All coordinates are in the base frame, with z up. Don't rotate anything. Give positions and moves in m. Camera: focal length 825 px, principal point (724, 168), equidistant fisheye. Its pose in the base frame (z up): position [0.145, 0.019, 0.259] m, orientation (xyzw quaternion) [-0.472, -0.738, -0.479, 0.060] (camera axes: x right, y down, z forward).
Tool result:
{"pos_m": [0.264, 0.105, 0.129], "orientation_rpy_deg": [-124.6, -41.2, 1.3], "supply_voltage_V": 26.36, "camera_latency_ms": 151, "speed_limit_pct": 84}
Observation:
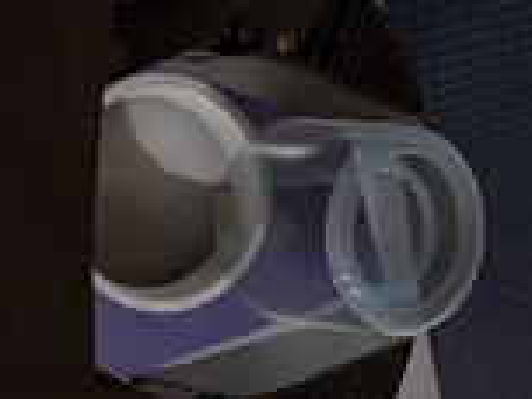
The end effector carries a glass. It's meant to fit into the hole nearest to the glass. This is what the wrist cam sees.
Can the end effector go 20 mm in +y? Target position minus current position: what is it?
[0.000, 0.020, 0.000]
